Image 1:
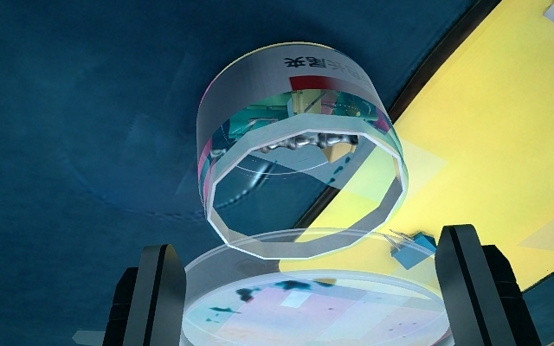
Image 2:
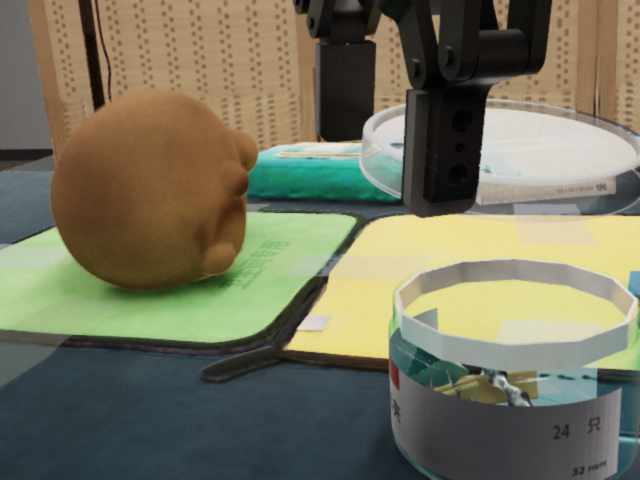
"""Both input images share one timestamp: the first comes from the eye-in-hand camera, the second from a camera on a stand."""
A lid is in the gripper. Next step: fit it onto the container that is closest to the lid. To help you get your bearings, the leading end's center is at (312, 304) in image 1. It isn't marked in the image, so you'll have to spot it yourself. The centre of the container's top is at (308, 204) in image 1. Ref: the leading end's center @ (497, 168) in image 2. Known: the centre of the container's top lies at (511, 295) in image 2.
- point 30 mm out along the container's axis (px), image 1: (321, 258)
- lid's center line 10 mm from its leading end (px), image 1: (314, 330)
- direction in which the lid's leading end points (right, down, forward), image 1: [0.00, -0.76, 0.65]
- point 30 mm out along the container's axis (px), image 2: (511, 224)
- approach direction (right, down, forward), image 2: [0.06, 0.95, 0.29]
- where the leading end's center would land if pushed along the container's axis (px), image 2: (497, 307)
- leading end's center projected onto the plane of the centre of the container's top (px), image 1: (288, 192)
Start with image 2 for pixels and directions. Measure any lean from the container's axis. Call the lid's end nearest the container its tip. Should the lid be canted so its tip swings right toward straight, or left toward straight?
Right
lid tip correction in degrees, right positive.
6.3
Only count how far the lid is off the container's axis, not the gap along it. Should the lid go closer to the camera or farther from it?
Farther
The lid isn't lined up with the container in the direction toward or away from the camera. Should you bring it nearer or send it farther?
Farther
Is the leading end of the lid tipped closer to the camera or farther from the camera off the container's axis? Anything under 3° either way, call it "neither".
farther
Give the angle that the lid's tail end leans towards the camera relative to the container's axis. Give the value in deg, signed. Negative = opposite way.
+6.3
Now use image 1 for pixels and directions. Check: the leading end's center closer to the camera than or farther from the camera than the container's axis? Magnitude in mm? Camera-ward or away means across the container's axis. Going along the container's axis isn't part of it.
closer, 12 mm
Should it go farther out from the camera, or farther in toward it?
Farther out from the camera, 12 mm.
